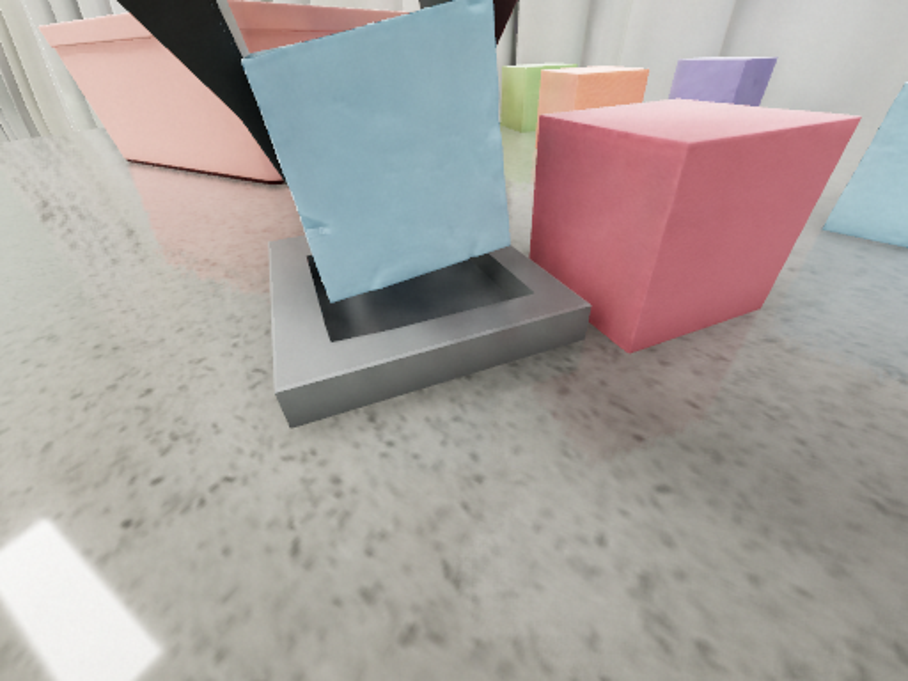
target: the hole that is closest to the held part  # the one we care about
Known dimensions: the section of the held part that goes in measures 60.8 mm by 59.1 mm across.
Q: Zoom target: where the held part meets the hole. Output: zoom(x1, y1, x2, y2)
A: zoom(90, 0, 650, 560)
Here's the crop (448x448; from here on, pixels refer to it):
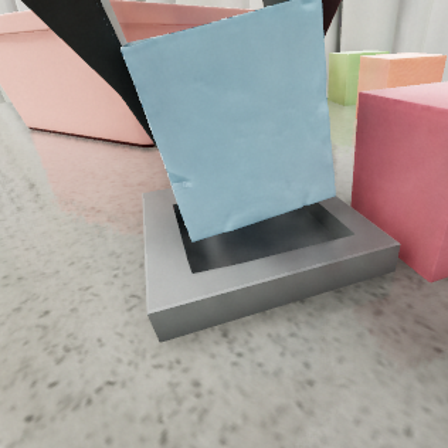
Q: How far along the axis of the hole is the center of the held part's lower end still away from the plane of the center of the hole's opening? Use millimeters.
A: 7.5 mm
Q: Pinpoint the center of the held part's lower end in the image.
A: (247, 193)
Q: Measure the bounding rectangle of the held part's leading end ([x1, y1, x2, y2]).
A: [177, 159, 336, 245]
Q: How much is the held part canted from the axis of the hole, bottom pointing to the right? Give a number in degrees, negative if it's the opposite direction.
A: 7.0
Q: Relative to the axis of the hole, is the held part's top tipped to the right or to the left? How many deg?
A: 7.0 degrees left
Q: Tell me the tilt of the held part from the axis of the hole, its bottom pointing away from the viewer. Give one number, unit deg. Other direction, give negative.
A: 0.3
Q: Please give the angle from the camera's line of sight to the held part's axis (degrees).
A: 67.6
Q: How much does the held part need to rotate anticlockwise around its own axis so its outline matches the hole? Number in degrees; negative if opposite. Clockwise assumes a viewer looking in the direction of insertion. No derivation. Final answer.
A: 0.7
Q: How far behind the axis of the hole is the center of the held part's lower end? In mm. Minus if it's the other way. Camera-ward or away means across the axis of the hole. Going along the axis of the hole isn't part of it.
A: 10.1
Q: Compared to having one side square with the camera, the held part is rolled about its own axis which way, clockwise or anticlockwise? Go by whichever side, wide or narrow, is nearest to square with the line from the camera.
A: Anticlockwise
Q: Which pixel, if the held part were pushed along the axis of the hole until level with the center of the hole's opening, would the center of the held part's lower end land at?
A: (249, 208)
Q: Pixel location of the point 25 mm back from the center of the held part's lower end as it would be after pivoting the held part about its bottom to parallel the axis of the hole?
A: (239, 136)
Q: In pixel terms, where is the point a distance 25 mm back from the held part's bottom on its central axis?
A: (232, 137)
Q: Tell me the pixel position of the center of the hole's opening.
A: (254, 218)
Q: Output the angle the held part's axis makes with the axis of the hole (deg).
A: 7.0
